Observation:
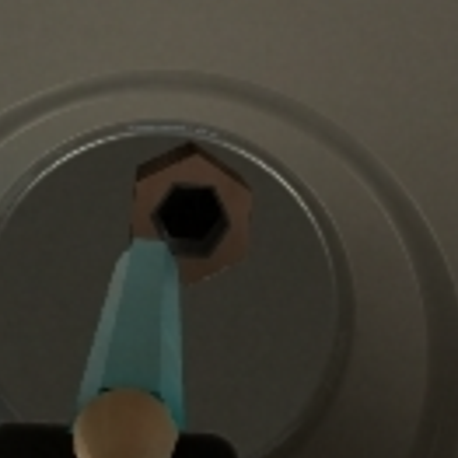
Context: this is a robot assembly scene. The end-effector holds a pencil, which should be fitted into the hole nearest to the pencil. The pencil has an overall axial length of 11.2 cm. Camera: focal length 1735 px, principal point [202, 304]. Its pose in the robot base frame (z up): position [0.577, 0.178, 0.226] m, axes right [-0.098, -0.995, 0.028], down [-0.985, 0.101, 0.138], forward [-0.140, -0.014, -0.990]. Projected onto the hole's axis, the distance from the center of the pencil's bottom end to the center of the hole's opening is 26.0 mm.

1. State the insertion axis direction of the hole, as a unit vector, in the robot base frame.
[0.00, 0.00, -1.00]

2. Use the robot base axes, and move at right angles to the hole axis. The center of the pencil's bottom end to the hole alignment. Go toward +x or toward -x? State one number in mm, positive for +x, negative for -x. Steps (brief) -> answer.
Move to the right ≈ 5.6 mm, along [-0.10, -1.00, 0.00]
Move toward the bottom of the picture ≈ -3.0 mm, along [-1.00, 0.10, 0.00]
x: 5.6 × -0.1 + -3.0 × -1.0 = 2.4 mm
Answer: 2.4

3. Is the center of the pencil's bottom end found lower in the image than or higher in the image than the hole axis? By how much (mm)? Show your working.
Leading end at [147, 266], hole at [191, 220]
Gap along the axis ≈ 26.0 mm
Pushed straight in, it lands at [147, 243]
Its miss has a component of 22.7 px toward the bottom of the picture
Scale that way ≈ 7.63 px/mm
Offset = 22.7 / 7.63 = 3.0 mm
Answer: Lower, 3.0 mm

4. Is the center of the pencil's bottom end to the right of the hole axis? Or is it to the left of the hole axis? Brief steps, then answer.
Leading end at [147, 266], hole at [191, 220]
Gap along the axis ≈ 26.0 mm
Pushed straight in, it lands at [147, 243]
Its miss has a component of 43.2 px to the left
Scale that way ≈ 7.66 px/mm
Offset = 43.2 / 7.66 = 5.6 mm
Answer: Left

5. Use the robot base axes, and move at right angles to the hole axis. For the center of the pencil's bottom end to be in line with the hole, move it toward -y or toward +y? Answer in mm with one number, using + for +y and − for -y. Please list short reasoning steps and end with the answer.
Move to the right ≈ 5.6 mm, along [-0.10, -1.00, 0.00]
Move toward the bottom of the picture ≈ -3.0 mm, along [-1.00, 0.10, 0.00]
y: 5.6 × -1.0 + -3.0 × 0.1 = -5.9 mm
Answer: -5.9

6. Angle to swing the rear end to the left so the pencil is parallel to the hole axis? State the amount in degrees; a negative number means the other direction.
0

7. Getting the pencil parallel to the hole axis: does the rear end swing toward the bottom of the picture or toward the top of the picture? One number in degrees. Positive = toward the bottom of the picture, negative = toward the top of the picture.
-1

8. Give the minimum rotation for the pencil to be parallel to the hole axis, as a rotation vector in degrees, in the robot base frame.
[0, 1, 0]
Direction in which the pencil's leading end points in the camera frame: [-0.03, -0.16, 0.99]
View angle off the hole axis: 5 degrees
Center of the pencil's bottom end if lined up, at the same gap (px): [195, 240]
